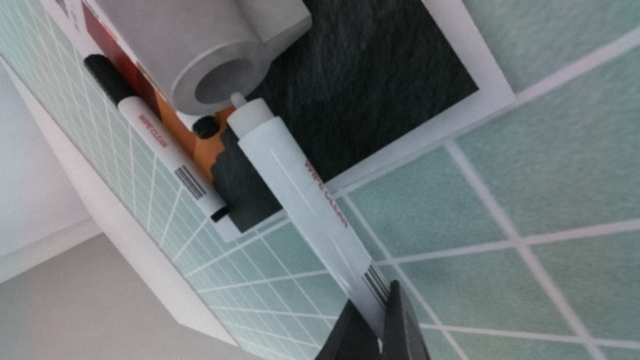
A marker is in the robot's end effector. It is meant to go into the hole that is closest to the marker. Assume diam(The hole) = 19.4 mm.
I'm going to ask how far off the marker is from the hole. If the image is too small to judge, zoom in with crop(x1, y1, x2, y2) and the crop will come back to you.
crop(120, 30, 370, 280)
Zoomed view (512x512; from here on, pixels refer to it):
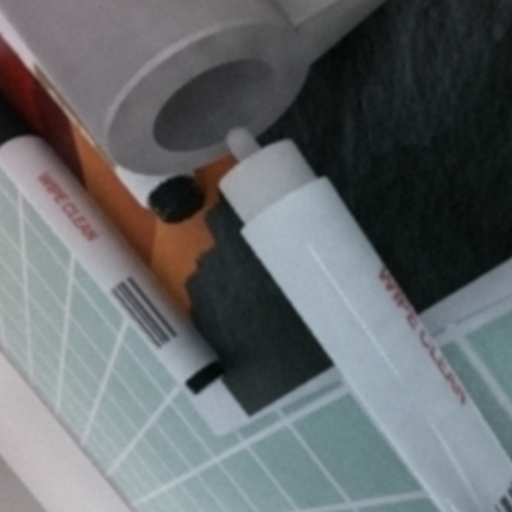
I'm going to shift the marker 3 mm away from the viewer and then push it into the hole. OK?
Not yet. That move goes the wrong way. Tilt the marker's back end 7 degrees toward the viewer, pivoting on its leading end. Shift the marker 3 mm toward the viewer. Then push it straight in.
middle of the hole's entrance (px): (218, 109)
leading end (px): (232, 129)
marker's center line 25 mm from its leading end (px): (327, 268)
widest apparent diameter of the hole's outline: 139 px
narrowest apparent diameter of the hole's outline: 70 px
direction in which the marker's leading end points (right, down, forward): [-0.54, -0.82, -0.20]
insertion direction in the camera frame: [-0.57, -0.82, -0.08]
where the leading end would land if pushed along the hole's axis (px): (224, 118)
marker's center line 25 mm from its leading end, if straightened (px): (329, 266)
